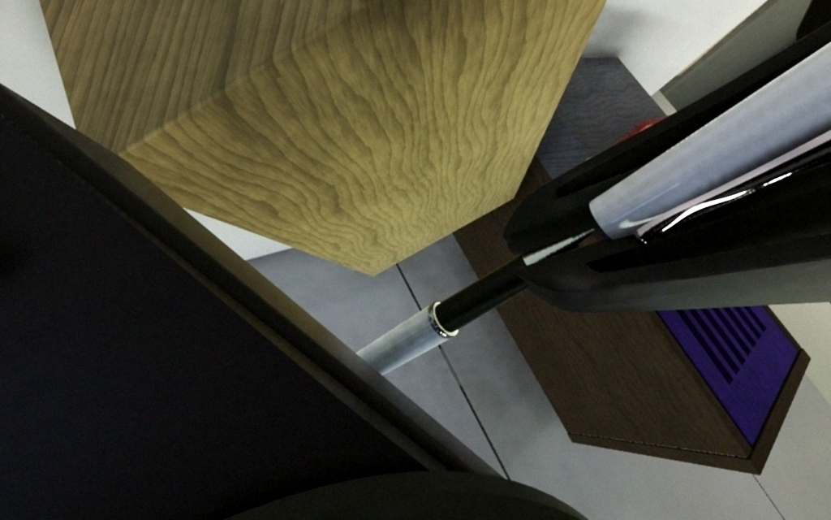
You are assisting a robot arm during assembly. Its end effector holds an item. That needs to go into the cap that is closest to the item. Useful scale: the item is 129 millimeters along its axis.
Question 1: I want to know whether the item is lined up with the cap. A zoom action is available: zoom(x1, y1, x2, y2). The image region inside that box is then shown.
zoom(420, 120, 620, 320)
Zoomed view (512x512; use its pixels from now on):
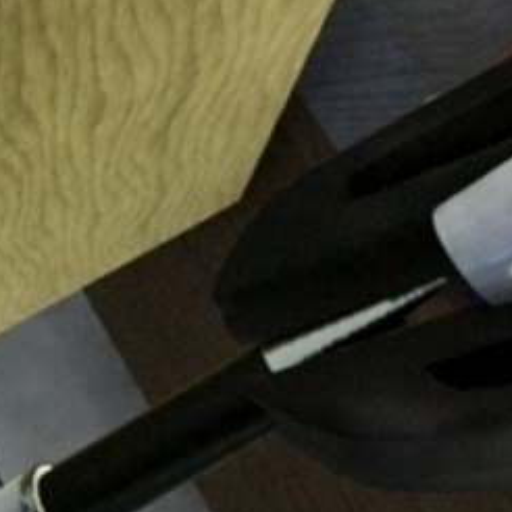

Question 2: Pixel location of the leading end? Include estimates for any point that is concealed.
[447, 279]

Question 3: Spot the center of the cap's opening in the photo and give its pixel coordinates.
[479, 260]

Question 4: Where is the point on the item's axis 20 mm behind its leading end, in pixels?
[208, 421]

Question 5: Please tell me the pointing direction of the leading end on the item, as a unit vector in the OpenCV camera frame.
[0.69, -0.53, -0.49]

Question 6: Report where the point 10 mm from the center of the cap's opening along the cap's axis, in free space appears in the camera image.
[353, 334]

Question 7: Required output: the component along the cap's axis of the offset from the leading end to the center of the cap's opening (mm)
2

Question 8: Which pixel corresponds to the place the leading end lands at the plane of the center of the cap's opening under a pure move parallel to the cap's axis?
[476, 262]

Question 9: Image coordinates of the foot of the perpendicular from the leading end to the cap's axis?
[450, 277]

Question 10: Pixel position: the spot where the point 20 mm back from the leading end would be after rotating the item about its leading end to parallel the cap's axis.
[233, 405]

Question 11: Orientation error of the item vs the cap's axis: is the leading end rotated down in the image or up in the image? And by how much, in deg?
0°

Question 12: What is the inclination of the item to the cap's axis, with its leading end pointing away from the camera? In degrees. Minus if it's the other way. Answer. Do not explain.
16

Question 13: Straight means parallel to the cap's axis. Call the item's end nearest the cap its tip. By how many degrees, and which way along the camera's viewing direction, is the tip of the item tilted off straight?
16° away from the camera

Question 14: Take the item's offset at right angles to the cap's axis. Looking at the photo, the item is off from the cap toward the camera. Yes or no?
Yes
